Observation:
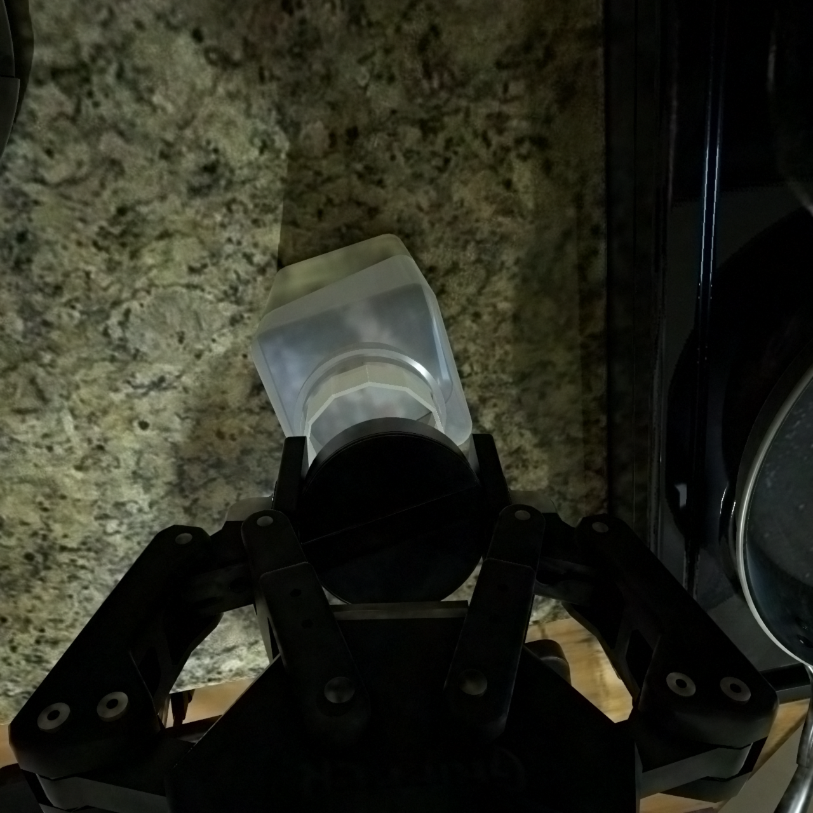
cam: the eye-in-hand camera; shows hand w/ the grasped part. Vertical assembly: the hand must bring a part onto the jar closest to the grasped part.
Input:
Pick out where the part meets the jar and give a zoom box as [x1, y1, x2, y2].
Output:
[140, 250, 510, 620]
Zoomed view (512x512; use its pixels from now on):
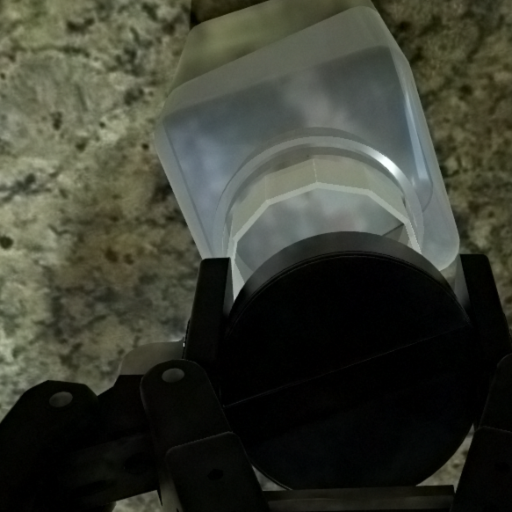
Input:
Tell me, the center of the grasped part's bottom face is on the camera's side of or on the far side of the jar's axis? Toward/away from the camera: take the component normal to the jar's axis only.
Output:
Far side
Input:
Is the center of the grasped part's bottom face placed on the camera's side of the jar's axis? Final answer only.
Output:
No
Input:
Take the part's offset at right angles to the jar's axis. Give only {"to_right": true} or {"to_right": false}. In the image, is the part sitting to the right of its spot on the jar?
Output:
{"to_right": true}
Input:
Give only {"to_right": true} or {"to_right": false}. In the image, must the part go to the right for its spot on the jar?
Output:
{"to_right": false}
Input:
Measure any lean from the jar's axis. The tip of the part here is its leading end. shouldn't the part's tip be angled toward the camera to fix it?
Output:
yes
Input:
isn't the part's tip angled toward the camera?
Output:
no
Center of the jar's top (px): (325, 276)
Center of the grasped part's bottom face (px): (346, 347)
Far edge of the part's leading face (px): (362, 456)
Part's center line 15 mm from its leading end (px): (350, 375)
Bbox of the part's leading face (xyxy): [224, 230, 465, 457]
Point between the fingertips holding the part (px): (344, 285)
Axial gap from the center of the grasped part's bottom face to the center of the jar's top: 18.6 mm
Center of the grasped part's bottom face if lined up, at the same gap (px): (331, 315)
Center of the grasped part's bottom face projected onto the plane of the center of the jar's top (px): (339, 306)
